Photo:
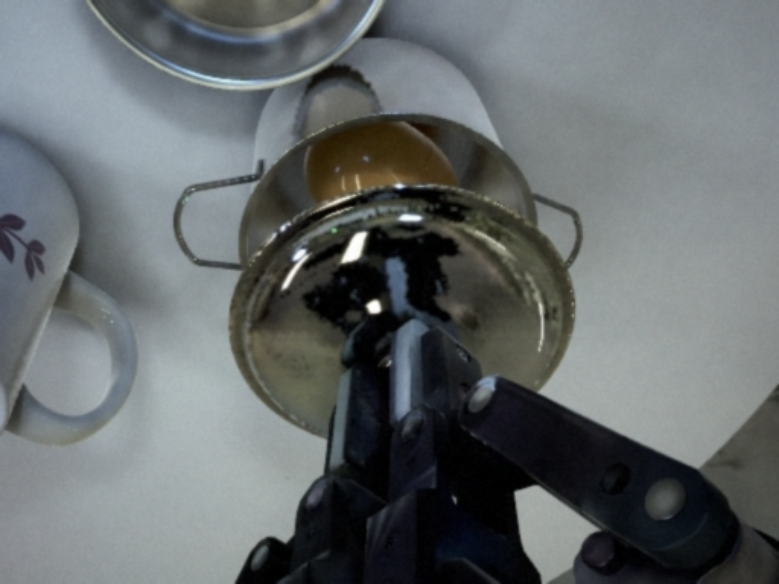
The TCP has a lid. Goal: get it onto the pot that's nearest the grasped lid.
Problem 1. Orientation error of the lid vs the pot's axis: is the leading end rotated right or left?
Right
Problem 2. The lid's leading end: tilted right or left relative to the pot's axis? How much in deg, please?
Right, 2°
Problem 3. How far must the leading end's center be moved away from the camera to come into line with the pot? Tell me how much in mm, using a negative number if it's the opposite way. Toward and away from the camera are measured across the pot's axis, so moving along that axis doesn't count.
-0.2
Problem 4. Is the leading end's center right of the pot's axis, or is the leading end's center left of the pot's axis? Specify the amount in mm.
Left, 0.4 mm
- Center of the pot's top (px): [390, 251]
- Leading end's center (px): [403, 334]
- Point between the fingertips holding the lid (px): [404, 366]
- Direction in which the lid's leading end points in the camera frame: [-0.06, -0.61, 0.79]
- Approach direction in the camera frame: [-0.10, -0.63, 0.77]
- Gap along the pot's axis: 39.0 mm
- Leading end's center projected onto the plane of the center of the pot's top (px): [389, 252]
